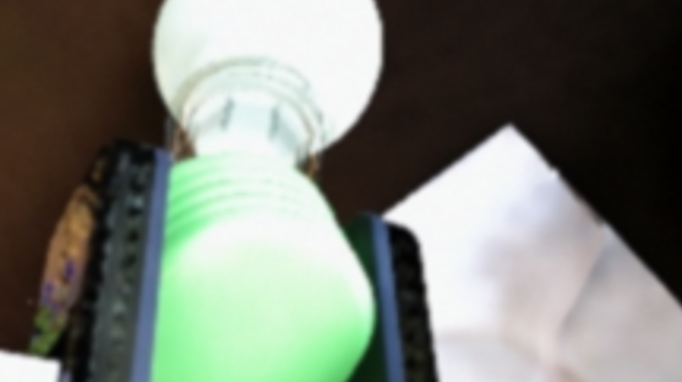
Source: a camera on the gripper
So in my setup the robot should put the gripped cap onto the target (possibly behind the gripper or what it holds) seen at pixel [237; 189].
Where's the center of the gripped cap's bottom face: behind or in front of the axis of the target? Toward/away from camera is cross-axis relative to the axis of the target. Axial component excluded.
in front
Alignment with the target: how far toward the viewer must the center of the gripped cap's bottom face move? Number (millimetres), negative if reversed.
-5.2
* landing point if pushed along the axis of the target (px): (242, 157)
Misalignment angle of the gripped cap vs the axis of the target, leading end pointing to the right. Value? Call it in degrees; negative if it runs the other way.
-15
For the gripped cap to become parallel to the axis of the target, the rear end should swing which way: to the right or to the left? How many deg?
15 degrees left
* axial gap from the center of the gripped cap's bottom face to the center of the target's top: 26.7 mm
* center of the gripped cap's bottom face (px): (223, 247)
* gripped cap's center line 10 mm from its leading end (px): (237, 295)
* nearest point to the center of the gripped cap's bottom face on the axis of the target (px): (217, 286)
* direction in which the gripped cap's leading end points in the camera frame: [-0.09, -0.45, 0.89]
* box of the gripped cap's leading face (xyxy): [112, 146, 331, 338]
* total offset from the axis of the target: 5.2 mm
